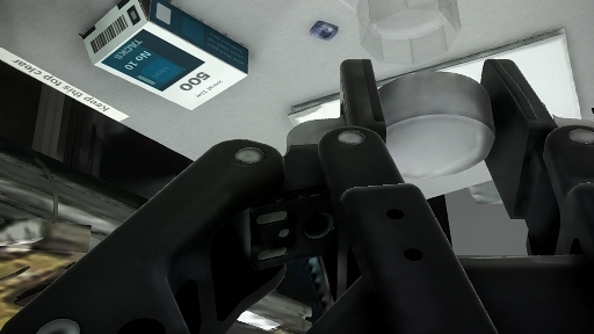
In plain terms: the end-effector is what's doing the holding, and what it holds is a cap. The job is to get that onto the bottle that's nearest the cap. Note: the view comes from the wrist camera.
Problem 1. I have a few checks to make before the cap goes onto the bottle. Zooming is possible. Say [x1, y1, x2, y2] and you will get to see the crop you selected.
[280, 0, 520, 240]
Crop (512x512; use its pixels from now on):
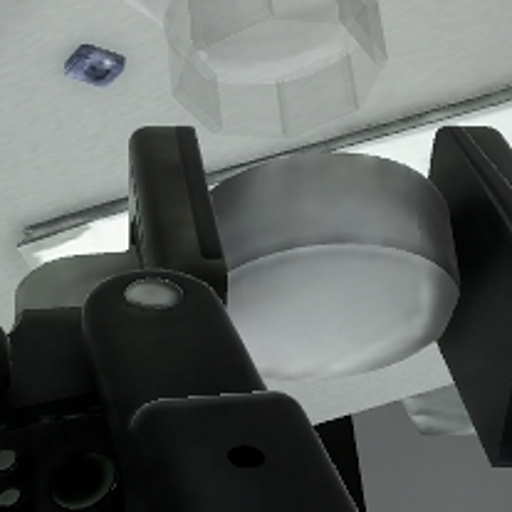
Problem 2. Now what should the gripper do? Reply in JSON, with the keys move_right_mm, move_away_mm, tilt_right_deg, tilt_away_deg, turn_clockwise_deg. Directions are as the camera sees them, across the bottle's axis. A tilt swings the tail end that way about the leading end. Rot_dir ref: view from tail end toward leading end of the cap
{"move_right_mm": -1.5, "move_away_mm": -5.9, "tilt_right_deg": 1, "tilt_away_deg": 2, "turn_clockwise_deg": 0}
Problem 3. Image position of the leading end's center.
(311, 227)
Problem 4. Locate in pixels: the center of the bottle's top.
(278, 78)
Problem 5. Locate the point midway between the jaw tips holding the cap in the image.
(305, 205)
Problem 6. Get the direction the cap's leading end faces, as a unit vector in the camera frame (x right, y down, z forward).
[0.00, -0.87, 0.49]
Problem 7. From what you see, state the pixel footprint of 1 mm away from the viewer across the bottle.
5.4
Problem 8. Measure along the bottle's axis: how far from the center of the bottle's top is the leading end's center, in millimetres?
16.6 mm
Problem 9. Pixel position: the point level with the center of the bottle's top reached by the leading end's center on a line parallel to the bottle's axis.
(295, 106)
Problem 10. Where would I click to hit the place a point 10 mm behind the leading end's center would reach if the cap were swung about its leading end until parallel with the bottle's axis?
(322, 305)
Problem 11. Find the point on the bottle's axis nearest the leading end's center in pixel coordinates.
(294, 201)
